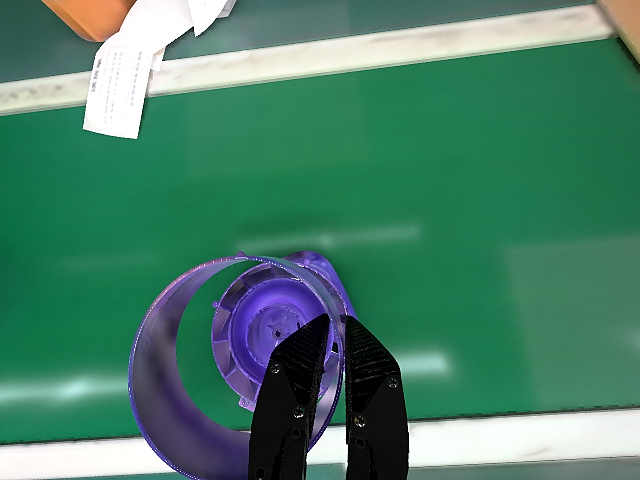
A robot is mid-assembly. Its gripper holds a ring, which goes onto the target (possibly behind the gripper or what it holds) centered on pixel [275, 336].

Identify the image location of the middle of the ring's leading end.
x=258, y=340

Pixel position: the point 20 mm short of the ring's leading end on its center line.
x=251, y=348

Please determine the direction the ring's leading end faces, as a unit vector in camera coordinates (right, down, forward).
[0.00, 0.17, 0.99]

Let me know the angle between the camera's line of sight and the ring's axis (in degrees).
18

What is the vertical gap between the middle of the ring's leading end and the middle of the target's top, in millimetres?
17.1

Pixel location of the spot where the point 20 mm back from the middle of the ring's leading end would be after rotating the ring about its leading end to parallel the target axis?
x=249, y=348

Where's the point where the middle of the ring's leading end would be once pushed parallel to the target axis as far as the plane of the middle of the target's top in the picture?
x=265, y=335

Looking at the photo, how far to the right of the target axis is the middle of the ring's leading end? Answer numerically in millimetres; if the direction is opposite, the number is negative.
-8.2

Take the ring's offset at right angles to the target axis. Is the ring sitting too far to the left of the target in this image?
Yes

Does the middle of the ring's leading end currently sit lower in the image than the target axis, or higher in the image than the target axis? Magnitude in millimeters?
0.6 mm higher

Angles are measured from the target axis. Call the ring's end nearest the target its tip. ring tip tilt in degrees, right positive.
-4

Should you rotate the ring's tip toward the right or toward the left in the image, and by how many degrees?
Toward the right, 4°
